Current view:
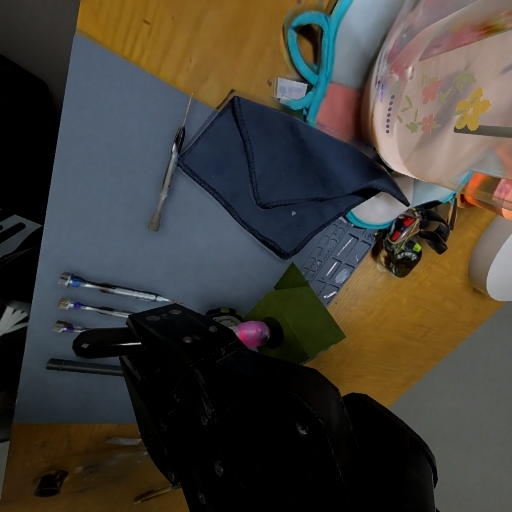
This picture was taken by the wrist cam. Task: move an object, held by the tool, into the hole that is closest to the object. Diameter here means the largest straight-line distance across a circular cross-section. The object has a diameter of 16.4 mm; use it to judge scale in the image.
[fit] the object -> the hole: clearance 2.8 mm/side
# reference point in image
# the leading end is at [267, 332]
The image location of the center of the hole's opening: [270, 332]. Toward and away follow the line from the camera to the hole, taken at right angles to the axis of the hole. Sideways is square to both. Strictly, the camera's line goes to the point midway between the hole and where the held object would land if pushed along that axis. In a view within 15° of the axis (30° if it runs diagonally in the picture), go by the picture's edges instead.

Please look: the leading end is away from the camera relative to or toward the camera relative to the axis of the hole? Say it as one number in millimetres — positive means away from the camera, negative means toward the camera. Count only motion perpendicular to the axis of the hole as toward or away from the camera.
0
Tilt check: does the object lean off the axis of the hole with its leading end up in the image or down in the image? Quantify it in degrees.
down, 10.4°
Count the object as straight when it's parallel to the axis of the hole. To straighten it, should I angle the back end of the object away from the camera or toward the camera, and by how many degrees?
Toward the camera, 5.2 degrees
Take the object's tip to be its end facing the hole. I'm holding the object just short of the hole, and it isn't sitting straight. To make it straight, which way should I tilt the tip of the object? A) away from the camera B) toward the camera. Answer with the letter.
A
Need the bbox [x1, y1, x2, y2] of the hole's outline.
[259, 316, 283, 349]
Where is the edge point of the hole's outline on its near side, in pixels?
[282, 328]
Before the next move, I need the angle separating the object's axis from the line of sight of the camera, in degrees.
49.4°
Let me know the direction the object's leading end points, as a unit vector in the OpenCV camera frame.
[0.79, 0.15, 0.60]
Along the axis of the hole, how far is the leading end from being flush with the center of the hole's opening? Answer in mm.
3 mm
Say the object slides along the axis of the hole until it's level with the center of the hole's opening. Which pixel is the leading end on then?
[270, 331]
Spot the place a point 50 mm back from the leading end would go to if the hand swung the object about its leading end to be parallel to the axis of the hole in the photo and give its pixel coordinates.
[205, 352]
